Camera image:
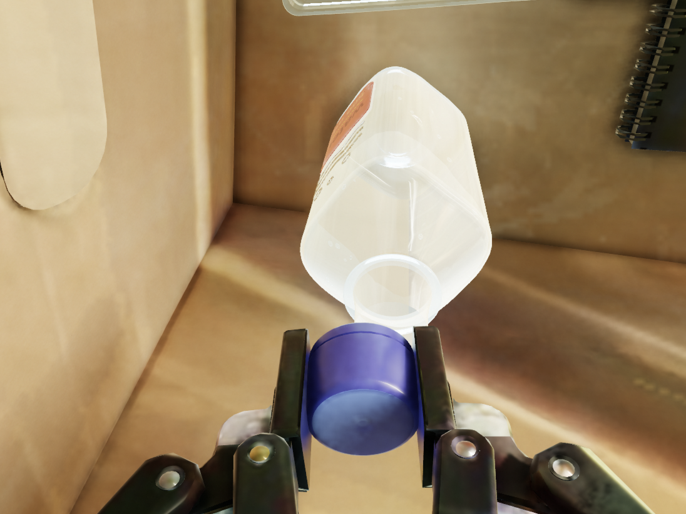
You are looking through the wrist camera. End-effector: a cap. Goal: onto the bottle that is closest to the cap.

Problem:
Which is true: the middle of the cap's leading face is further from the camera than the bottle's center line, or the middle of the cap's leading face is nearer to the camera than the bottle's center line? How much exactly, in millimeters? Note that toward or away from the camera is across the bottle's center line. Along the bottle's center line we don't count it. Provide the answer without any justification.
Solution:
7.6 mm nearer
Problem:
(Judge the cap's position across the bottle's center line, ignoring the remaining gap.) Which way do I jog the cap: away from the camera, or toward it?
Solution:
away
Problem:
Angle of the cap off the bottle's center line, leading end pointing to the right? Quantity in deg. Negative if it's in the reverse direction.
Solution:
-5
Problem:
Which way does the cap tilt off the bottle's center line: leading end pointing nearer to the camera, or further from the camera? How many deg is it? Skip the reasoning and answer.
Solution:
3° nearer
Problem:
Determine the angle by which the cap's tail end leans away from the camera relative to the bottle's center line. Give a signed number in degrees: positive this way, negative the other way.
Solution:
3
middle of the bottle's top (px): (390,331)
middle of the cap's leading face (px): (361,360)
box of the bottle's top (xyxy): [354, 302, 427, 359]
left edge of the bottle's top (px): (353,328)
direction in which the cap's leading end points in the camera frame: [0.01, -0.60, 0.80]
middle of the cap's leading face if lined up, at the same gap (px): (388,382)
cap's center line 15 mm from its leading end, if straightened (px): (357,400)
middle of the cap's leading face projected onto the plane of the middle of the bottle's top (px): (366,310)
